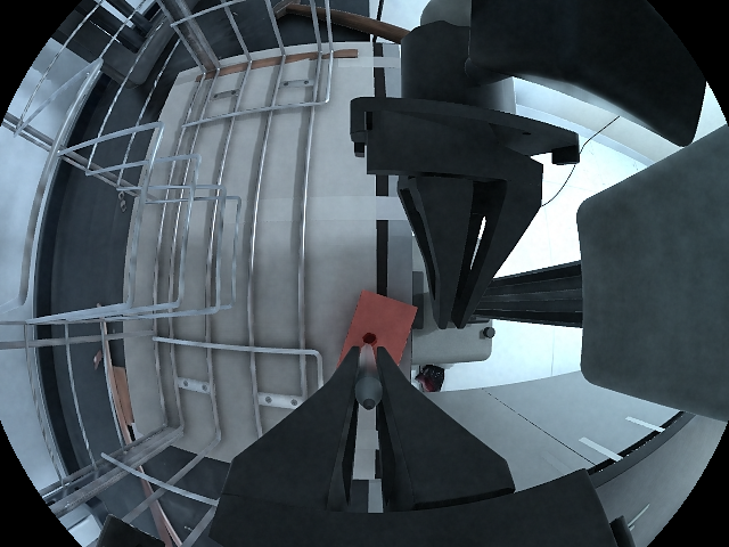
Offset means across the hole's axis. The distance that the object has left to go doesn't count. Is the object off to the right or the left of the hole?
It's off to the left.

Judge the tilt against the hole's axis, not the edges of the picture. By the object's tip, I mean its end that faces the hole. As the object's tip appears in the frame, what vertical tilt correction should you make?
Tip tilted up

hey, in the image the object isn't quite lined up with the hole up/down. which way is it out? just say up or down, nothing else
down

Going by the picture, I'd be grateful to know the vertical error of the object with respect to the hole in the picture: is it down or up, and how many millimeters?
Down, 6 mm
